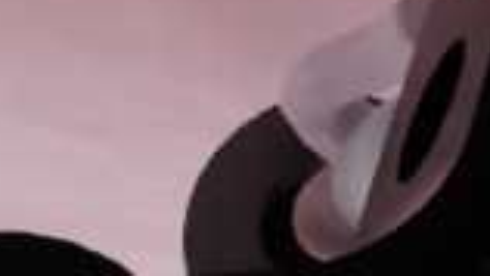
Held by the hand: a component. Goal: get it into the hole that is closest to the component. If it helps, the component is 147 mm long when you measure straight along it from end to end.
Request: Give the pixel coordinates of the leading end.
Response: (338, 217)

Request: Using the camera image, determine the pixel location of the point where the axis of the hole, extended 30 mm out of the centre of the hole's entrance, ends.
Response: (344, 154)

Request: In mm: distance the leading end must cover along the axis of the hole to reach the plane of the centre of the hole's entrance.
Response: Hard to tell from nearly end-on: roughly 0 to 16 mm. A look from the side would help.

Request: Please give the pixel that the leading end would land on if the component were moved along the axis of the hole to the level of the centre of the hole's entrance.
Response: (336, 224)

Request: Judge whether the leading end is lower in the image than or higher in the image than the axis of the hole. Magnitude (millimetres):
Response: lower, 0.3 mm

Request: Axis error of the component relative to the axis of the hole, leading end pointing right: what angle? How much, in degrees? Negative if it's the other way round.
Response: -12

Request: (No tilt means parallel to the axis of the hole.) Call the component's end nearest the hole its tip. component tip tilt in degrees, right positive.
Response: -12
